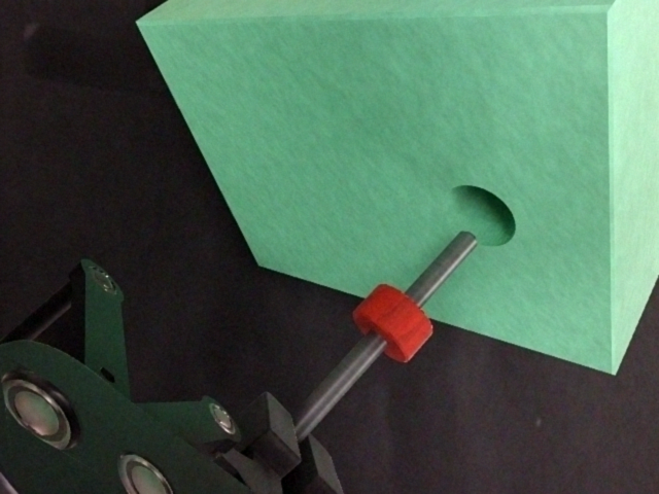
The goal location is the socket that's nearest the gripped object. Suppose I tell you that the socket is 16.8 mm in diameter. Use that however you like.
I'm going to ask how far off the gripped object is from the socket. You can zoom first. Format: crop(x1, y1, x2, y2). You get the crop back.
crop(250, 100, 560, 410)
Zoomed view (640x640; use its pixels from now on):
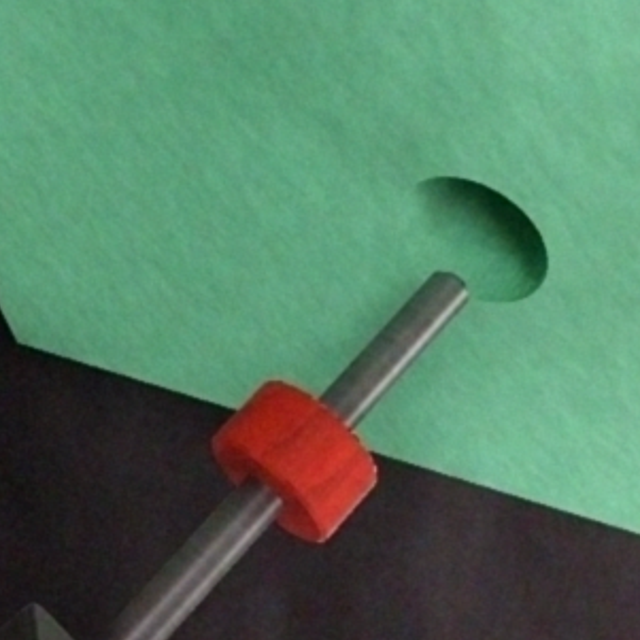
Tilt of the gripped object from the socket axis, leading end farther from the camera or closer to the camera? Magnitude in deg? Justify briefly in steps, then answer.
If it were straight, the gripped object would be seen about 51° from end-on
It's seen about 63° from end-on
Its back end leans 63 - 51 = 12° farther from the camera, so its leading end points closer to the camera
Final answer: Closer, 12°
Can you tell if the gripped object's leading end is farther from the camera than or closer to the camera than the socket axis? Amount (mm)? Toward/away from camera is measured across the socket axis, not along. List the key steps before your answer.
Leading end at x=455, y=281, socket at x=470, y=241
Gap along the axis ≈ 7.6 mm
Pushed straight in, it lands at x=488, y=233
Its miss has a component of 16.4 px closer to the camera
Scale that way ≈ 6.51 px/mm
Offset = 16.4 / 6.51 = 2.5 mm
Final answer: Closer, 2.5 mm
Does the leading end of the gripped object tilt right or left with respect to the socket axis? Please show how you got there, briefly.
Leading end at x=455, y=281
30 mm back along its center line: x=258, y=499
If it were straight, that would be at x=302, y=502
The difference has a component of 38.4 px left
At about 11.26 px/mm, that's 38.4 / 11.26 = 3.4 mm
Its back end leans asin(3.4 / 30) = 7° that way, so its leading end points right
Final answer: Right
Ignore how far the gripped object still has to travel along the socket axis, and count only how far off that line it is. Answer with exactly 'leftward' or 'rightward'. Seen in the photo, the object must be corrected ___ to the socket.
leftward
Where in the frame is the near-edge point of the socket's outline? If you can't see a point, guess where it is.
x=503, y=194
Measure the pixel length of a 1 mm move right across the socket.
9.7
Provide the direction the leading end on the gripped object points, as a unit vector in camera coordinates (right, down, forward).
[0.68, -0.68, 0.29]
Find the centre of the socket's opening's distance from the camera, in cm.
13.7 cm
